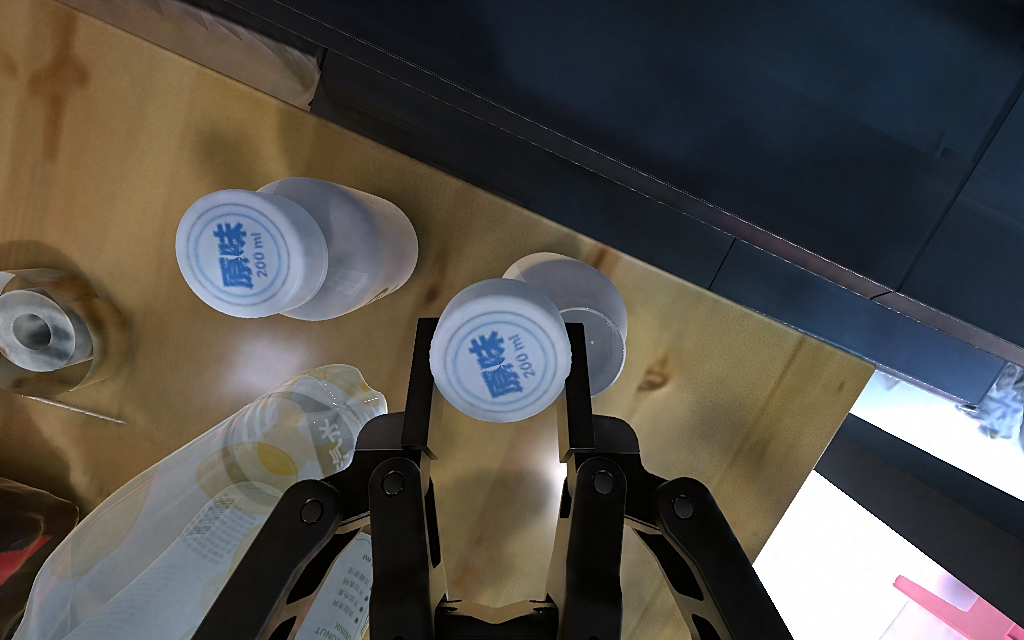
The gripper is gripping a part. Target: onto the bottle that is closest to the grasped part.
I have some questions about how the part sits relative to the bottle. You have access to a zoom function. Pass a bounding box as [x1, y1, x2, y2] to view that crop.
[260, 140, 680, 560]
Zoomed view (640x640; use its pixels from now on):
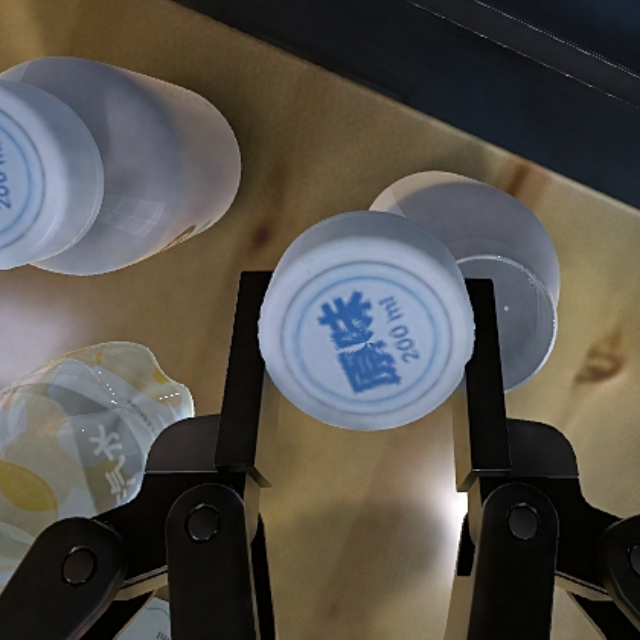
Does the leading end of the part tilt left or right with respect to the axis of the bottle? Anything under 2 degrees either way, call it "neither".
right
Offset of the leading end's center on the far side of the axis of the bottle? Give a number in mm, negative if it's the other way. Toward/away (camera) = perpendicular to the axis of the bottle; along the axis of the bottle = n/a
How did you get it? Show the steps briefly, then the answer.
Leading end at (368, 304), bottle at (481, 326)
Gap along the axis ≈ 6.0 mm
Pushed straight on, it lands at (368, 297)
Its miss has a component of 60.6 px closer to the camera
Scale that way ≈ 4.47 px/mm
Offset = 60.6 / 4.47 = 13.6 mm
So: -13.6
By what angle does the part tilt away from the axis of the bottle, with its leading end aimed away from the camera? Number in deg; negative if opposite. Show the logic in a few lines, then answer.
If it were straight, the part would be seen about 15° from end-on
It's seen about 23° from end-on
Its tail end leans 23 - 15 = 8° farther from the camera, so its leading end points closer to the camera
So: -8
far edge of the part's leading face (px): (396, 385)
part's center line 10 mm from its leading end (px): (367, 325)
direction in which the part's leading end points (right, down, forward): [-0.01, -0.35, 0.94]
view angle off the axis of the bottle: 19 degrees
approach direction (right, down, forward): [-0.01, -0.20, 0.98]
